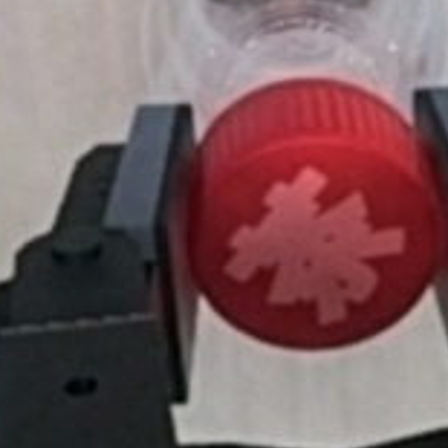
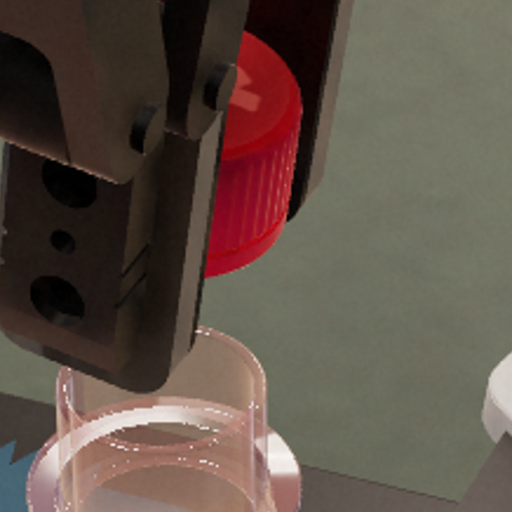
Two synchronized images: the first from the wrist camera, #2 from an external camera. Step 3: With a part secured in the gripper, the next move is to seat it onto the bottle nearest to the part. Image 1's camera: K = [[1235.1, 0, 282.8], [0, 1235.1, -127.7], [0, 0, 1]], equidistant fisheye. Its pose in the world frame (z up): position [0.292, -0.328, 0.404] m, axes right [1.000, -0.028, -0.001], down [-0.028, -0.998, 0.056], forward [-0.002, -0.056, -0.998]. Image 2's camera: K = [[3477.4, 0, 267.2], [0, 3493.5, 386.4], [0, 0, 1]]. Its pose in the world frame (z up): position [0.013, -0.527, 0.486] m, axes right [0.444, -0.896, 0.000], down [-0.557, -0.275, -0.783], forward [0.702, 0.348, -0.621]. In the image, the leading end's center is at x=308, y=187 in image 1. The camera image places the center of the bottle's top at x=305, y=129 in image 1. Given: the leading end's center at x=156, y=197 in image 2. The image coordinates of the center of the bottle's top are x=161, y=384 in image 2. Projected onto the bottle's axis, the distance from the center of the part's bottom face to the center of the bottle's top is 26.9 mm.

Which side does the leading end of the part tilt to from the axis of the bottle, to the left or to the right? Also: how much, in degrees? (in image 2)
Left, 8°
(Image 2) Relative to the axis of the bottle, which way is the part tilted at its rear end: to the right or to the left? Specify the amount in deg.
Right, 8°
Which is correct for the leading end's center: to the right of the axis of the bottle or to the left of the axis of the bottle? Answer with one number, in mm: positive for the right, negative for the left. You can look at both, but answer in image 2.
0.0
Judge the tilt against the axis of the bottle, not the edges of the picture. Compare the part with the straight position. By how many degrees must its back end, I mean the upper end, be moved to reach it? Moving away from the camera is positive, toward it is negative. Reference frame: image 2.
+3°
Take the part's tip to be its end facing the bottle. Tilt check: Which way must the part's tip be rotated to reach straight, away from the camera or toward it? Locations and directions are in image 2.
The tip must be rotated 3° toward the camera.
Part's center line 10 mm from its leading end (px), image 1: x=312, y=225
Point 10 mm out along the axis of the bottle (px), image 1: x=307, y=148
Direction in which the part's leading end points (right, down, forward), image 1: [-0.02, -0.20, 0.98]
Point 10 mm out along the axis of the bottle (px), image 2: x=159, y=316
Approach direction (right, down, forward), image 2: [0.00, 0.78, 0.62]
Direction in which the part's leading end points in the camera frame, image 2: [-0.14, 0.74, 0.65]
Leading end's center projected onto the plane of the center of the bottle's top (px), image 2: x=161, y=385
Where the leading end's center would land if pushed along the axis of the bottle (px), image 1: x=305, y=130
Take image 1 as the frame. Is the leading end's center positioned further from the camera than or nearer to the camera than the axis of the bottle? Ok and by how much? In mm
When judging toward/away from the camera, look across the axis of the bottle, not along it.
Further, 0.1 mm
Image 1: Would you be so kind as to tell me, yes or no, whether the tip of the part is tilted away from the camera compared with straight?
No
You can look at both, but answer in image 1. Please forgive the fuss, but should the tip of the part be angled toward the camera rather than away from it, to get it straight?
No
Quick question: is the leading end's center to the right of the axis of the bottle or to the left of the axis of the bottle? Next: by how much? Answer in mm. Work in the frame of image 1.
Left, 0.1 mm
